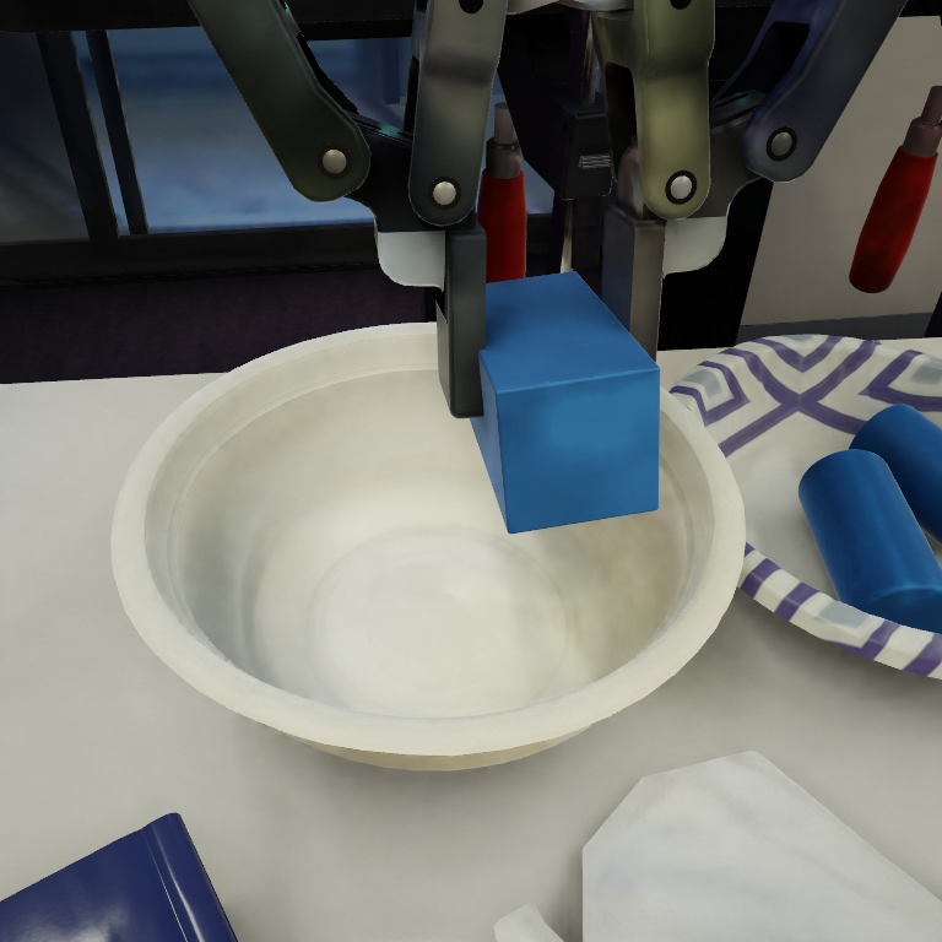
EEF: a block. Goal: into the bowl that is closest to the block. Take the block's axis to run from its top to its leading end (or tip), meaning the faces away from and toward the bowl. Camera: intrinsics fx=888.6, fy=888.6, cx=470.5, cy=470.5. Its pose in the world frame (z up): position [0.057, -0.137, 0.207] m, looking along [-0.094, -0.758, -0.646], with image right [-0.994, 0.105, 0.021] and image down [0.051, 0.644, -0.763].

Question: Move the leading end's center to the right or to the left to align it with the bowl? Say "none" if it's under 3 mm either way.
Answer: Left
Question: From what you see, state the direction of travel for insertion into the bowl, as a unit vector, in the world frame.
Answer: [0.00, 0.00, -1.00]
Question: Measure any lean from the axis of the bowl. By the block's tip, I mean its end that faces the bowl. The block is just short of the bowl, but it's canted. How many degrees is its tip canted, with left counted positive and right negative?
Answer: -7°
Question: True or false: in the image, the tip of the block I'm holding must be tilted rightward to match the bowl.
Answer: False
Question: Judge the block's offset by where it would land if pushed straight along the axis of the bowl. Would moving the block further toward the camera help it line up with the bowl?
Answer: No
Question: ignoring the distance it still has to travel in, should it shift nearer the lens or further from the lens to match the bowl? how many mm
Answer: further from the lens, 17.8 mm
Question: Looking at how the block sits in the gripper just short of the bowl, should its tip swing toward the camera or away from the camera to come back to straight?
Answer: Its tip should swing 10° away from the camera.
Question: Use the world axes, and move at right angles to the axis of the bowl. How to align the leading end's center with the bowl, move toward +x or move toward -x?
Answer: +x
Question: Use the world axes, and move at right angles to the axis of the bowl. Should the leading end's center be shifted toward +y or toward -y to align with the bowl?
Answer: -y
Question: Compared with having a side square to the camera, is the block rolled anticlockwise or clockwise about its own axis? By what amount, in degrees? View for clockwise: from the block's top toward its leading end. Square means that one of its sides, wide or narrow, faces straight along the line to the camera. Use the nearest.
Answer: Anticlockwise, 11°
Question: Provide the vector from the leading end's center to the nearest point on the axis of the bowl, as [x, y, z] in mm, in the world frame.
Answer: [24.2, -21.5, 0.0]
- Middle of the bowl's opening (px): (432, 481)
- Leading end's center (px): (549, 451)
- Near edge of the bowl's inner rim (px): (405, 718)
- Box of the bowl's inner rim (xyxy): [149, 336, 710, 715]
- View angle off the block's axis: 61°
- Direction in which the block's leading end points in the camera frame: [0.10, 0.86, 0.49]
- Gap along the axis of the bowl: 25.5 mm
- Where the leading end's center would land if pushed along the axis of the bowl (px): (541, 535)
